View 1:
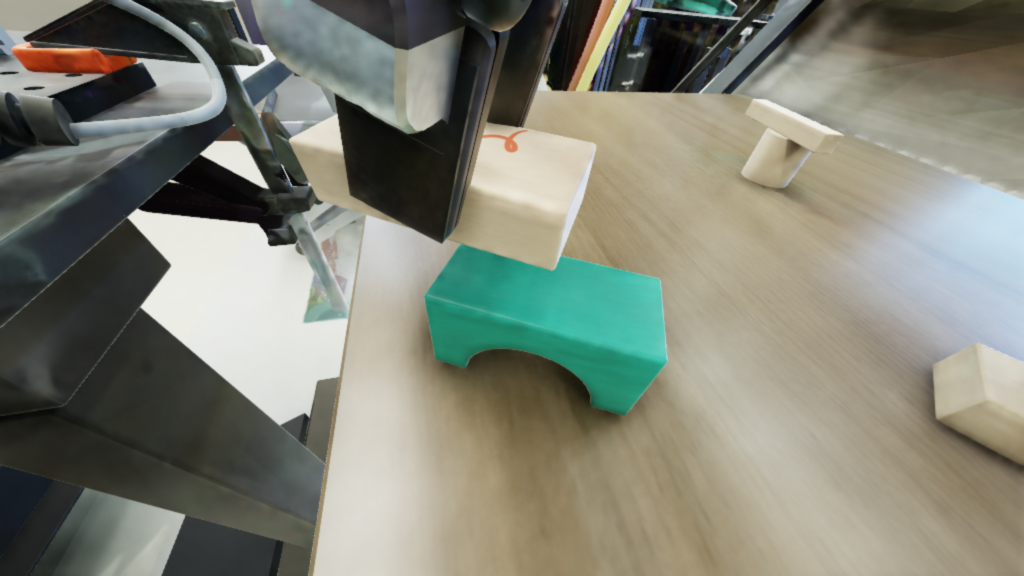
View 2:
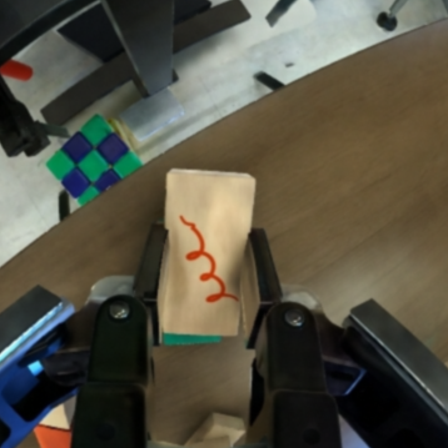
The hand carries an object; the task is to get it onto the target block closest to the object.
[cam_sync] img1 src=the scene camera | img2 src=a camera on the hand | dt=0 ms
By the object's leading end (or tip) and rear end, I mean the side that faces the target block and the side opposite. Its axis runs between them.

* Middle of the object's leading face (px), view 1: (455, 200)
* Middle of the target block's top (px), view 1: (550, 286)
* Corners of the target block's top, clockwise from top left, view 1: (466, 231), (662, 276), (670, 365), (420, 297)
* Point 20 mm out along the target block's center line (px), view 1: (564, 222)
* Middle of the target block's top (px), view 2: (191, 294)
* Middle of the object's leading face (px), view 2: (204, 249)
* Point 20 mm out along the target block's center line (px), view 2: (194, 316)
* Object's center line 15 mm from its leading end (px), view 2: (205, 264)
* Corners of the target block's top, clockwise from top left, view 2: (154, 234), (223, 231), (221, 342), (163, 346)
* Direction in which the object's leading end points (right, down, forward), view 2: [-0.02, -0.27, 0.96]
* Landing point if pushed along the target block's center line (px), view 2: (200, 236)
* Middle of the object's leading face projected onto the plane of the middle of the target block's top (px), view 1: (458, 252)
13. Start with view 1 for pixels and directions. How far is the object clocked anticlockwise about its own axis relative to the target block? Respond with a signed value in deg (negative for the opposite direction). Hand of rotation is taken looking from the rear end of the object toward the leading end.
-4.3
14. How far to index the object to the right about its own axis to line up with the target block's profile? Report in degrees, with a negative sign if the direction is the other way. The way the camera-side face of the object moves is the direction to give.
4.3
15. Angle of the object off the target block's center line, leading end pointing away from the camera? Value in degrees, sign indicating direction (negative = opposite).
5.3
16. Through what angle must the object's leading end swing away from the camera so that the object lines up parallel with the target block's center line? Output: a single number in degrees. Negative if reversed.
-5.3
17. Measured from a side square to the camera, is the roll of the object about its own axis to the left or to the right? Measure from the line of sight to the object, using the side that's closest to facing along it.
Left
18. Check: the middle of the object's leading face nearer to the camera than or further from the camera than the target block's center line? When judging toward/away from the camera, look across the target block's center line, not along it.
Further
